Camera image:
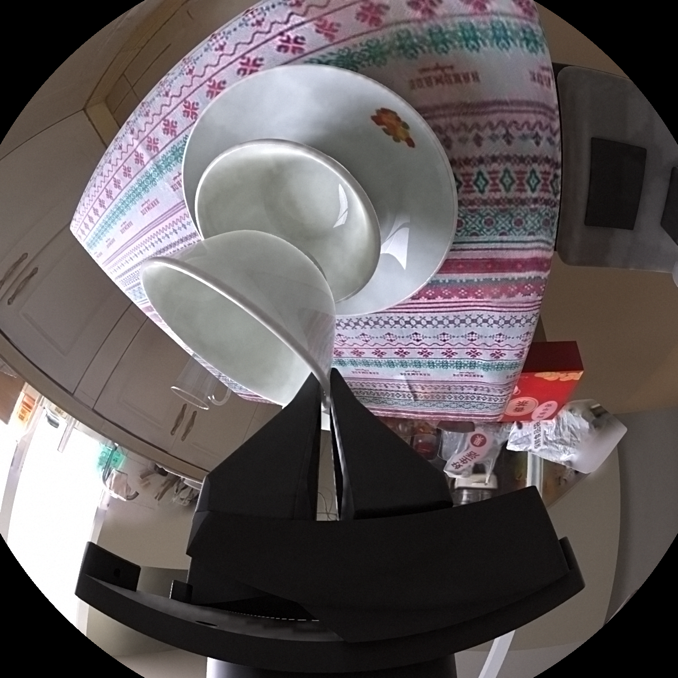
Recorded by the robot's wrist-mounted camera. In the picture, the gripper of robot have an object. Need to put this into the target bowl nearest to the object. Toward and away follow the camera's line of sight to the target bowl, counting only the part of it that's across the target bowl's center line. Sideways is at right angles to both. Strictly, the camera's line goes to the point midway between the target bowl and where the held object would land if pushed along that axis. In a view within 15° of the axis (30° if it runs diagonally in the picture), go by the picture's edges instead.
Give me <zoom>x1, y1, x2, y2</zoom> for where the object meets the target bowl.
<zoom>120, 20, 490, 390</zoom>
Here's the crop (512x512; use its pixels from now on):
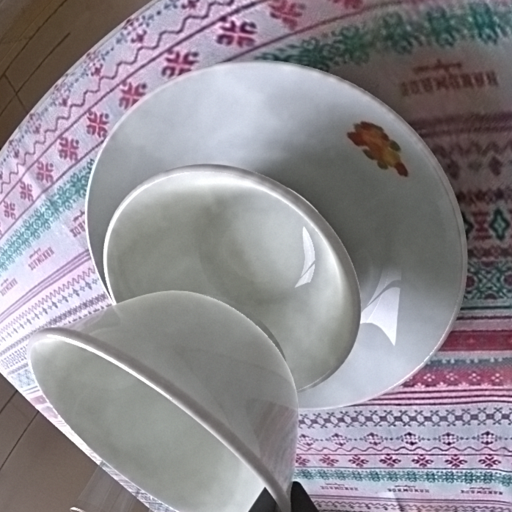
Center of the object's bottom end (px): (226, 350)
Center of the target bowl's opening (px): (216, 302)
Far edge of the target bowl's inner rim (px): (177, 370)
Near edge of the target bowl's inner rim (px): (285, 199)
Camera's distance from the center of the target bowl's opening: 14.6 cm
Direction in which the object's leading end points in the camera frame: [0.41, -0.77, 0.49]
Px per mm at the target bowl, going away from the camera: 1.9
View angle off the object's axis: 55.3°
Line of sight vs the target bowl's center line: 43.3°
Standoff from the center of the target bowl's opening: 0.0071 m
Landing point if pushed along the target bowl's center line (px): (233, 339)
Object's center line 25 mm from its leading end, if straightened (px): (200, 396)
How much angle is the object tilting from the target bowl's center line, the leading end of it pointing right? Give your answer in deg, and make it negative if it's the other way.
6.8
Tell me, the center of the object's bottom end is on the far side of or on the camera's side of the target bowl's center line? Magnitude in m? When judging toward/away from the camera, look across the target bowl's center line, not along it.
0.0122 m to the far side
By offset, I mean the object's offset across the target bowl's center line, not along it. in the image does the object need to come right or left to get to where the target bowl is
left
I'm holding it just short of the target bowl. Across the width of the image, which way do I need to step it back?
To the left.
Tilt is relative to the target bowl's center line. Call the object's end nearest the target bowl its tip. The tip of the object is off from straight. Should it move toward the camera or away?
away
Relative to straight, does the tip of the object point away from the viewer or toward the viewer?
toward
